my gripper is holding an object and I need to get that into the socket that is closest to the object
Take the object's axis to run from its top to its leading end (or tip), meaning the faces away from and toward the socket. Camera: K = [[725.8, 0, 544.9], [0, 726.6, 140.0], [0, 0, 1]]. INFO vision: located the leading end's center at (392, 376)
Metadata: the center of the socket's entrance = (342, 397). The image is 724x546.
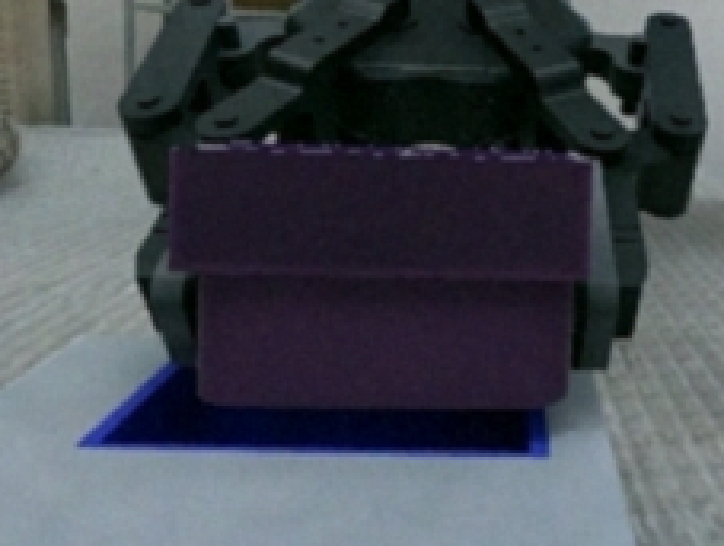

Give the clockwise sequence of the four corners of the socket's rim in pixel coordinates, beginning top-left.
(97, 443), (193, 353), (526, 362), (530, 452)
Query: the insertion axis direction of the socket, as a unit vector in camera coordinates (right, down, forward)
[-0.05, 0.99, 0.12]
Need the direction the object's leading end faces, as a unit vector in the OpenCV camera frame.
[-0.03, 1.00, 0.02]
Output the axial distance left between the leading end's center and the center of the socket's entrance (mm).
4.1
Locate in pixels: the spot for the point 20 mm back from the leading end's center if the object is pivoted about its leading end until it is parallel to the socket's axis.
(395, 263)
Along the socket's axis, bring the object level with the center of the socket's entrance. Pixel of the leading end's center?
(392, 399)
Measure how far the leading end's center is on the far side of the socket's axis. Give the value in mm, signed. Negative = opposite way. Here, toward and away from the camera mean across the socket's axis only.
-2.0
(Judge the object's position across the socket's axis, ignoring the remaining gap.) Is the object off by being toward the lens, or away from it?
Toward the lens, 2.0 mm.
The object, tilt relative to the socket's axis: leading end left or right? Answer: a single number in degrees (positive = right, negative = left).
0
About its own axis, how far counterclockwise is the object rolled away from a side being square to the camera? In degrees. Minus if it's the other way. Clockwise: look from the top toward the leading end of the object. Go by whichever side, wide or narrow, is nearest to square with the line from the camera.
-7
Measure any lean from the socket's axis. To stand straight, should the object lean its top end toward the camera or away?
toward
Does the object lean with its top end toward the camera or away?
away
